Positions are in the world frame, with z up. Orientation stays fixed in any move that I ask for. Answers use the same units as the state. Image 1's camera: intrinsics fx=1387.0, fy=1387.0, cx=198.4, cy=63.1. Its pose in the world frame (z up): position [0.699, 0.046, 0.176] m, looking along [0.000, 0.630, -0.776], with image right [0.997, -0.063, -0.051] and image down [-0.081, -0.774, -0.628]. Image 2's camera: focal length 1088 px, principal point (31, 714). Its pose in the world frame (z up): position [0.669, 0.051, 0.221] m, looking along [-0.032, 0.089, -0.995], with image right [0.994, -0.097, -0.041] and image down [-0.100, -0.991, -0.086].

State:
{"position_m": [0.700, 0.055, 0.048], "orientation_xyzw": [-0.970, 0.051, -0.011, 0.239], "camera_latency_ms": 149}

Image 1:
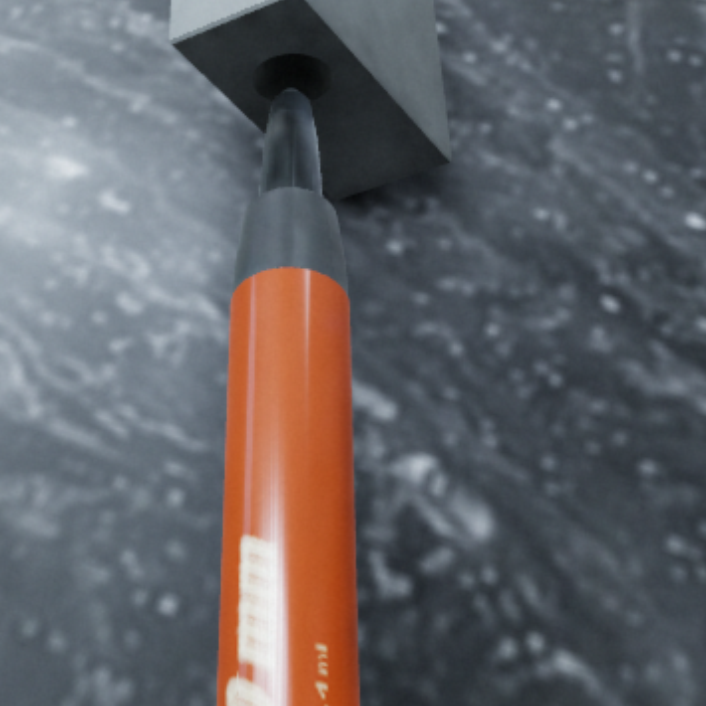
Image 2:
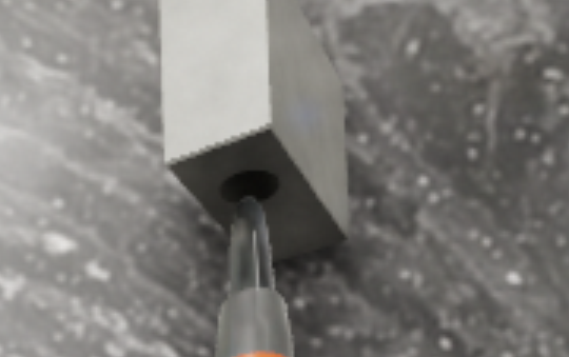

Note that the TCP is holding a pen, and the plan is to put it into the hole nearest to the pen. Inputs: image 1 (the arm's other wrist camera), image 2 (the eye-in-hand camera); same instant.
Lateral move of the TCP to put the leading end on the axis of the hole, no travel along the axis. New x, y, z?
[0.700, 0.055, 0.049]
